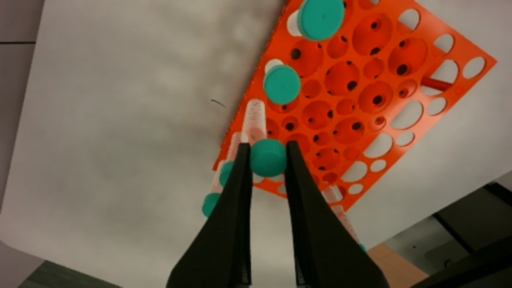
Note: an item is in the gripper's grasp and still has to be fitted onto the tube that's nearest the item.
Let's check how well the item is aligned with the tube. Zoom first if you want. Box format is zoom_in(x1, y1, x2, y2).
zoom_in(220, 90, 320, 190)
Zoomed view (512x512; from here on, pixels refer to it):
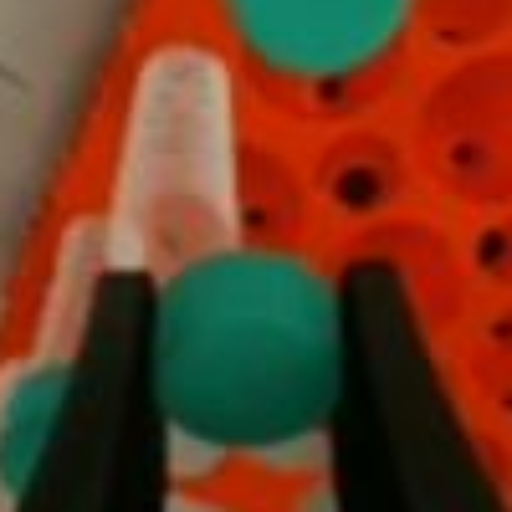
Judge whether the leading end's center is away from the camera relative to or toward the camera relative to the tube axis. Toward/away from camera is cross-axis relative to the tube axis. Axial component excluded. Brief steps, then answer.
Leading end at [244, 321], tube at [171, 248]
Gap along the axis ≈ 14.3 mm
Pushed straight on, it lands at [240, 261]
Its miss has a component of 13.2 px away from the camera
Scale that way ≈ 7.05 px/mm
Offset = 13.2 / 7.05 = 1.9 mm
Final answer: away
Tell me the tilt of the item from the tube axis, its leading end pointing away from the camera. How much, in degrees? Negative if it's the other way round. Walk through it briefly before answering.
If it were straight, the item would be seen about 32° from end-on
It's seen about 42° from end-on
Its back end leans 42 - 32 = 10° away from the camera, so its leading end points toward the camera
Final answer: -10
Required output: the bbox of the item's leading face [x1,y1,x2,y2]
[151, 247, 338, 387]
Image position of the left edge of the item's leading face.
[151, 321]
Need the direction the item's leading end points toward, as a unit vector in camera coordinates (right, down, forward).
[0.02, -0.63, 0.78]
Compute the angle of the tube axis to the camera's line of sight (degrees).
27°
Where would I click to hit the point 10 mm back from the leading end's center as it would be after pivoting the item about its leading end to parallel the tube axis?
[248, 371]
